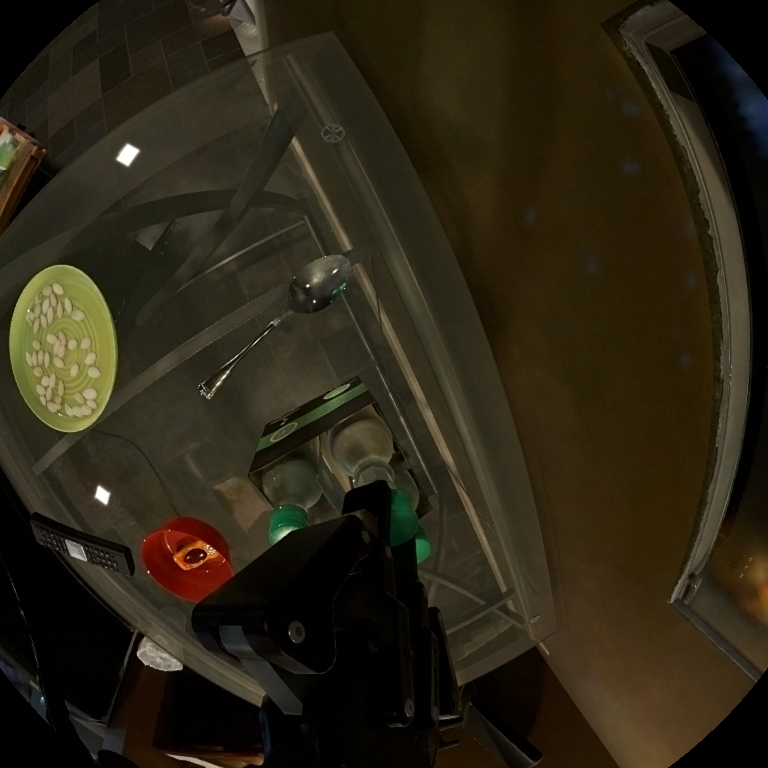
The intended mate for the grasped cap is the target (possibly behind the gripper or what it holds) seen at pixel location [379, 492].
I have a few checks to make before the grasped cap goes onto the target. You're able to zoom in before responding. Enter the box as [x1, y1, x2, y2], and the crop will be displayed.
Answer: [340, 450, 450, 560]
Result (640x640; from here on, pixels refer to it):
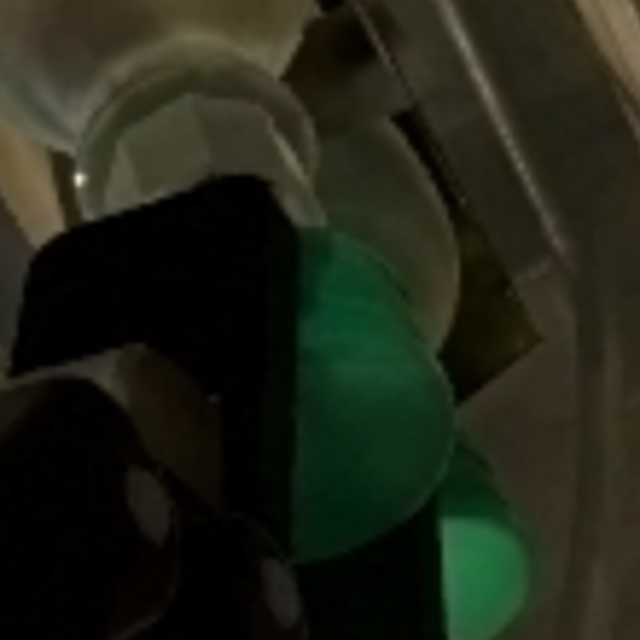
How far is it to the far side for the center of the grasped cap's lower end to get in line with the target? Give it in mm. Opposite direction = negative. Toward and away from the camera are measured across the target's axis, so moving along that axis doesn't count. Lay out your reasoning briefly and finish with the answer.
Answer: Leading end at (265, 337), target at (227, 246)
Gap along the axis ≈ 22.6 mm
Pushed straight on, it lands at (214, 208)
Its miss has a component of 40.6 px to the near side
Scale that way ≈ 8.43 px/mm
Offset = 40.6 / 8.43 = 4.8 mm
Final answer: 4.8
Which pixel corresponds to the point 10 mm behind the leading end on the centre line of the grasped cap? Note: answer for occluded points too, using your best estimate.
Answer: (291, 410)
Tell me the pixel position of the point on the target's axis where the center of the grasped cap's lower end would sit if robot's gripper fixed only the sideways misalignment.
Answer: (279, 377)
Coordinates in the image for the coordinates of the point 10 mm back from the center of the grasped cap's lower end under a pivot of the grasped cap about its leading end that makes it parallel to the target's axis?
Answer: (291, 404)
